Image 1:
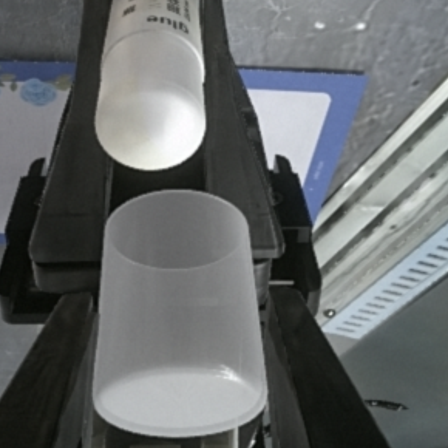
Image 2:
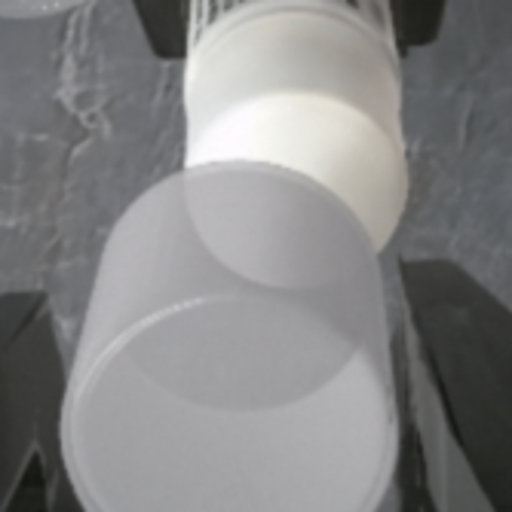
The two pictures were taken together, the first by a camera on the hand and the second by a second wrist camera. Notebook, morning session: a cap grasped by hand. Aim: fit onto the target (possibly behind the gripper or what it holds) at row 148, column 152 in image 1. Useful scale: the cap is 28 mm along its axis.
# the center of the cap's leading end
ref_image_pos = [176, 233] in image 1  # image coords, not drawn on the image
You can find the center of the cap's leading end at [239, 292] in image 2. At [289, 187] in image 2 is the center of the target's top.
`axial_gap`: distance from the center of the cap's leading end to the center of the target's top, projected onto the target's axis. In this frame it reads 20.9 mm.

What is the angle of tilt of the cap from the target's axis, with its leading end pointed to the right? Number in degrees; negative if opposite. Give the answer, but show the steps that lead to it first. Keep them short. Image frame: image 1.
Leading end at [176, 233]
20 mm back along its center line: [179, 350]
If it were straight, that would be at [179, 349]
The difference has a component of 0.4 px to the left
At about 6.55 px/mm, that's 0.4 / 6.55 = 0.1 mm
Its rear end leans asin(0.1 / 20) = 0° that way
So: 0

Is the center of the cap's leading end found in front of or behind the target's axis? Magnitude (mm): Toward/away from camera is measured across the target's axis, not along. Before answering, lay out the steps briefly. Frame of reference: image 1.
Image 1: leading end at [176, 233], target at [152, 148]
Image 2: leading end at [239, 292], target at [289, 187]
Let g be the gap along the axis, d the offset away from image 1's camera, and s the offset to the right in image 1
s ≈ 4.4 mm
In image 1 it looks 14.7 mm out along the axis: 0.76 g + 0.65 d - 0.01 s = 14.7
In image 2 it looks 9.5 mm out along the axis: 0.36 g - 0.93 d + 0.06 s = 9.5
Solving: g = 21.0 mm, d = -1.8 mm
So: in front, 1.8 mm
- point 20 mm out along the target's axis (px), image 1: [151, 234]
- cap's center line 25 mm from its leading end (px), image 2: [229, 428]
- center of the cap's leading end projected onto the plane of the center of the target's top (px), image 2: [246, 206]
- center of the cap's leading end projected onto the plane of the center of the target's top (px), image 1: [174, 142]

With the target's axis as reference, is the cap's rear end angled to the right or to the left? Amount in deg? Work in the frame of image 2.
0°
